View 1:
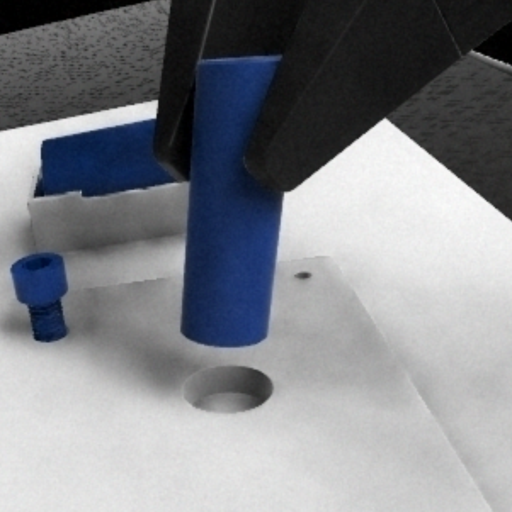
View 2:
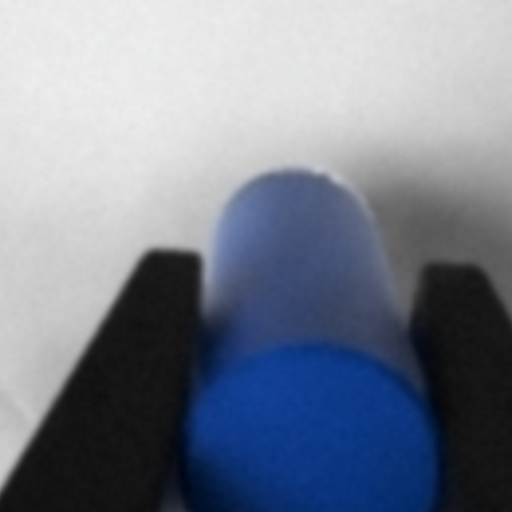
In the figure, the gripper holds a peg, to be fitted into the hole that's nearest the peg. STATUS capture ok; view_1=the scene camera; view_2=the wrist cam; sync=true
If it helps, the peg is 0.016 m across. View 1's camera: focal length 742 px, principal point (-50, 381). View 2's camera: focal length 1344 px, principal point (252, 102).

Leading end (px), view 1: (223, 333)
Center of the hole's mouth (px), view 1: (226, 387)
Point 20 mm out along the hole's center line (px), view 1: (221, 301)
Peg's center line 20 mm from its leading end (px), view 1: (232, 231)
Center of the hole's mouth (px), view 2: (296, 249)
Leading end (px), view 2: (295, 252)
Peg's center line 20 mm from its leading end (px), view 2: (300, 318)
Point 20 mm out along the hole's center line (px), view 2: (299, 261)
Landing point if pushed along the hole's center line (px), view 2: (294, 245)
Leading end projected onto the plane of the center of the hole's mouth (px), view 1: (226, 389)

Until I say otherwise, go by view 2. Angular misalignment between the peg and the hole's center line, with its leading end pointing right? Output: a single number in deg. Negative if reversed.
-0.3

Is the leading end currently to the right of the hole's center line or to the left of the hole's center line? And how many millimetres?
Left, 0.3 mm

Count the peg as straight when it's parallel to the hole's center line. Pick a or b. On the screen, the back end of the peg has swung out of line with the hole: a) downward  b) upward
a

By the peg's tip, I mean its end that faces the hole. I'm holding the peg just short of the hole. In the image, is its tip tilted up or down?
Up
